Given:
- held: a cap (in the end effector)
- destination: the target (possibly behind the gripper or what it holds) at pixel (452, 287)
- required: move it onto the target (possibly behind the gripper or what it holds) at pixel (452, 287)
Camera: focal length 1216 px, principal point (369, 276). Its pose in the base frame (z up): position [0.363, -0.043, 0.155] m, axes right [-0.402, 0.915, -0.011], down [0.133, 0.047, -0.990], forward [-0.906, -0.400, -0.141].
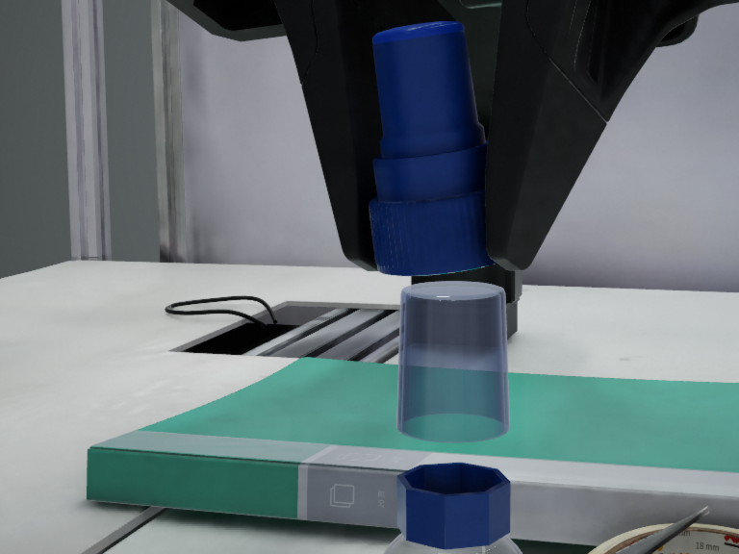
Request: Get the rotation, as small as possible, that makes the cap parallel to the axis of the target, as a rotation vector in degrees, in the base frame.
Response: [-6, -5, 0]
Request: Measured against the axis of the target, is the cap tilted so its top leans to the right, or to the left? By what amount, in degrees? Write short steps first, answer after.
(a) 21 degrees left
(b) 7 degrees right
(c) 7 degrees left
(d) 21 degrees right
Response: Leading end at (448, 261)
30 mm back along its center line: (427, 107)
If it were straight, that would be at (448, 106)
The difference has a component of 20.2 px to the left
At about 5.23 px/mm, that's 20.2 / 5.23 = 3.9 mm
Its top leans asin(3.9 / 30) = 7° that way, so its leading end points to the right
Answer: c
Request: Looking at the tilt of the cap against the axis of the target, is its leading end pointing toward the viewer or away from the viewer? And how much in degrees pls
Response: Away, 3 degrees
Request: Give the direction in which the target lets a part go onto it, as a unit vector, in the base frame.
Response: [0.00, 0.00, -1.00]
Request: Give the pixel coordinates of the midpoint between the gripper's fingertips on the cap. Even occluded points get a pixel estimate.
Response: (421, 263)
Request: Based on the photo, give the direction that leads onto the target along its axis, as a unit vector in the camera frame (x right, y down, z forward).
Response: [0.01, 0.99, 0.14]
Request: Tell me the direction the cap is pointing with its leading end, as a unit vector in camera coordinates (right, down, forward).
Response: [0.14, 0.97, 0.18]
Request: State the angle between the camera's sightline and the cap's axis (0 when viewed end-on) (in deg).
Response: 80 degrees
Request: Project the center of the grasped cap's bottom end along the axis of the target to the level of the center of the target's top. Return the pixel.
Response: (448, 288)
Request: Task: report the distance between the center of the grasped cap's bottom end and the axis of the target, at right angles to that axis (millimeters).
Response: 1.6 mm
